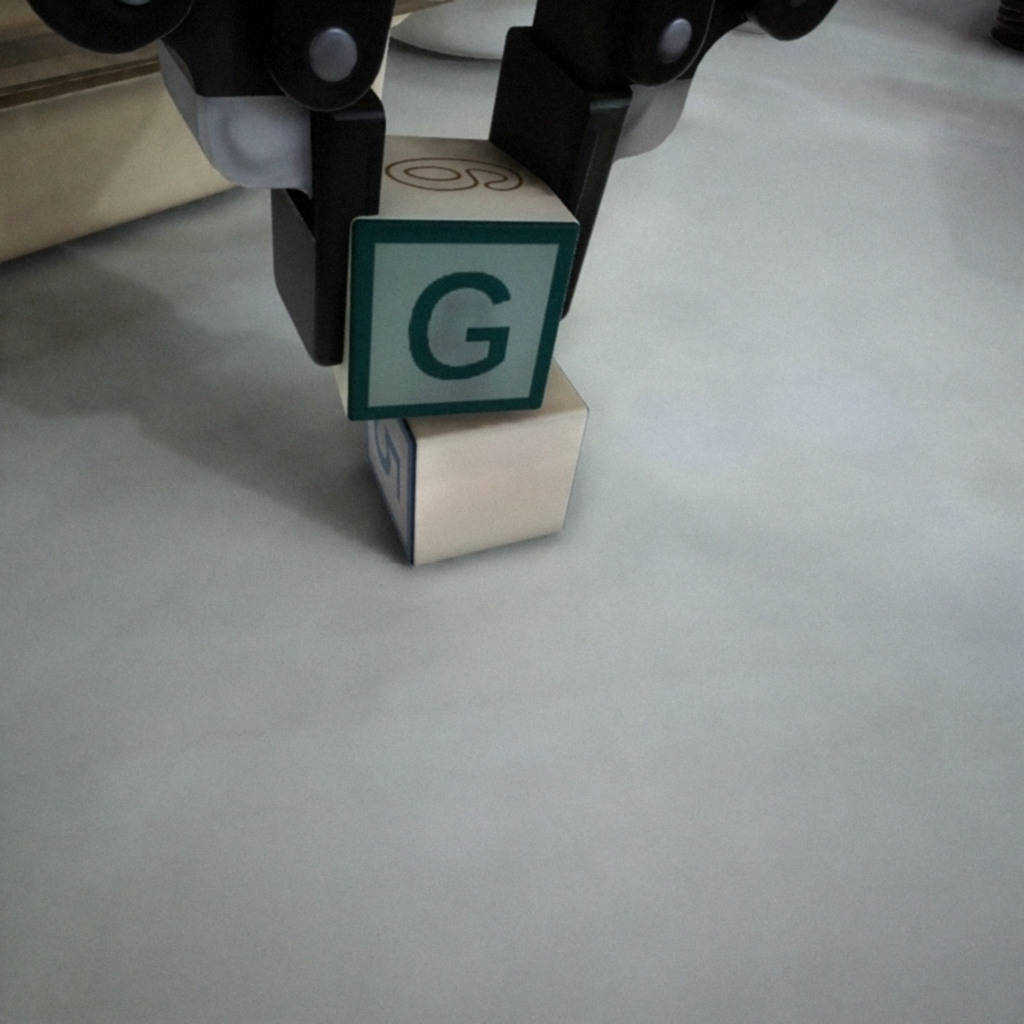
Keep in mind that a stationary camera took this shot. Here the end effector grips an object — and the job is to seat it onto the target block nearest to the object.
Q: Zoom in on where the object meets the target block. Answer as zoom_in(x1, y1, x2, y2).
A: zoom_in(180, 10, 730, 560)
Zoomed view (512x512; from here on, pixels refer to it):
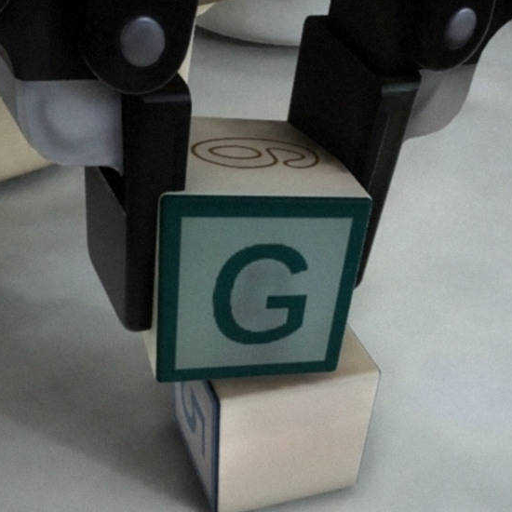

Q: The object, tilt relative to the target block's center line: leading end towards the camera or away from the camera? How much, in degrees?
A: 4° towards

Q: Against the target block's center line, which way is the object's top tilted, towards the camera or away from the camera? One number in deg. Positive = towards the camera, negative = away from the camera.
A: -4

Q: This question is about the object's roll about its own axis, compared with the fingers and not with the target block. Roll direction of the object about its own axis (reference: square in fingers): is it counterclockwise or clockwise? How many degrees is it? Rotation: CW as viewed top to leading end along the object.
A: 12° clockwise

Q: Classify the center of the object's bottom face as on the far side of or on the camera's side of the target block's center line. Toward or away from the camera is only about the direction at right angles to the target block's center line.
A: camera's side

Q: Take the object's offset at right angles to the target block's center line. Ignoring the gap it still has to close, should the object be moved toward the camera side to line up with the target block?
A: No

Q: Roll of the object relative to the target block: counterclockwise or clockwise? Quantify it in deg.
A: 5° clockwise

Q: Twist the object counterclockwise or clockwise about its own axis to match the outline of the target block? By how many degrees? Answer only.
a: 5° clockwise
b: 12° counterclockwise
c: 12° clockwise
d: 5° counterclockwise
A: d

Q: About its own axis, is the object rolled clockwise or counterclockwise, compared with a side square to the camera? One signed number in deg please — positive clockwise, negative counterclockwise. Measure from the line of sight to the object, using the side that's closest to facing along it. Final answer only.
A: -17

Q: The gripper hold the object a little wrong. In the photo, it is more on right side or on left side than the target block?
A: Left side

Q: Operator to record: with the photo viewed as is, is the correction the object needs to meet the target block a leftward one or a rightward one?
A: Rightward

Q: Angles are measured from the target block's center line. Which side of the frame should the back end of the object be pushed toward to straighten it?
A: Left

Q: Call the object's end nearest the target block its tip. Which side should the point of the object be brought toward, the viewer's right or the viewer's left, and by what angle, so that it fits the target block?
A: The viewer's right, 3°

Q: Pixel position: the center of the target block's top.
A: [272, 333]

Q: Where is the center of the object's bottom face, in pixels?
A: [228, 328]

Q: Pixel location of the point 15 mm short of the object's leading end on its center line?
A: [235, 247]

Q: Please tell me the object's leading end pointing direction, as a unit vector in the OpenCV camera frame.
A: [-0.15, 0.73, 0.66]

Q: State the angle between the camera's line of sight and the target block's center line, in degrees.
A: 53

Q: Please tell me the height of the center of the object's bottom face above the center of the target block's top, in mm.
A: 3.0

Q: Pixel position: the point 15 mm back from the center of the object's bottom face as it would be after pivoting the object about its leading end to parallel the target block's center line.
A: [230, 250]

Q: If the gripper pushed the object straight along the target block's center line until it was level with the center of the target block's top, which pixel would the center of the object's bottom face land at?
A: [227, 342]
